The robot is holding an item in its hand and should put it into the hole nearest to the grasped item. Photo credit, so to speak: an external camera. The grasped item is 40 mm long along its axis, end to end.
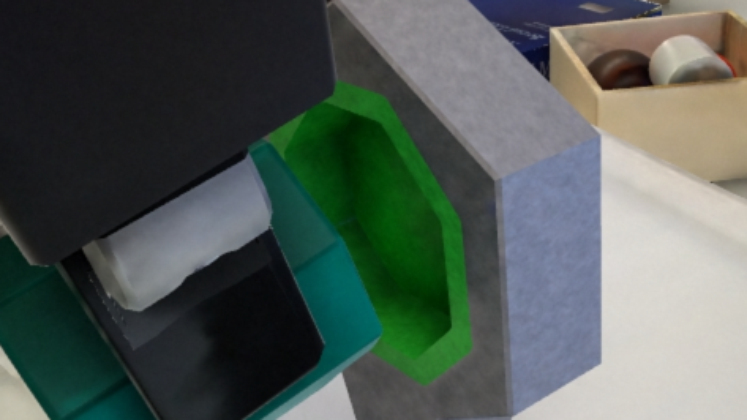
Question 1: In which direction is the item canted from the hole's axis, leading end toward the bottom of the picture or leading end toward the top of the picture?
up

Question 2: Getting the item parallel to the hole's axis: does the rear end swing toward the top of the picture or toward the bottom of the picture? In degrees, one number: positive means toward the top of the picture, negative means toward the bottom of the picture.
+10

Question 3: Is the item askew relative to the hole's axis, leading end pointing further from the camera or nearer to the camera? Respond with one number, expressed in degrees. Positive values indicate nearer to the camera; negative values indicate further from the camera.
+12

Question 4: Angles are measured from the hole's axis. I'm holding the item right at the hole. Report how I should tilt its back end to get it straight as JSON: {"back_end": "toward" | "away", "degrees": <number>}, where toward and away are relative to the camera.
{"back_end": "toward", "degrees": 12}

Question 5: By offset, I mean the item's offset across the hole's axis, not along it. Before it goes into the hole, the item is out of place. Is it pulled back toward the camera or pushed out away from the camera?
Pulled back

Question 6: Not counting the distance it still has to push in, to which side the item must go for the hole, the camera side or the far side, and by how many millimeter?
To the far side, 4 mm.
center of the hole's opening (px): [362, 234]
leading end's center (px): [297, 235]
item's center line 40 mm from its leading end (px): [45, 399]
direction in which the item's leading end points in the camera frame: [0.78, -0.54, 0.32]
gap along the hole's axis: 1.2 cm
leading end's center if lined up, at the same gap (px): [297, 262]
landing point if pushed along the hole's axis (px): [364, 207]
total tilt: 15°
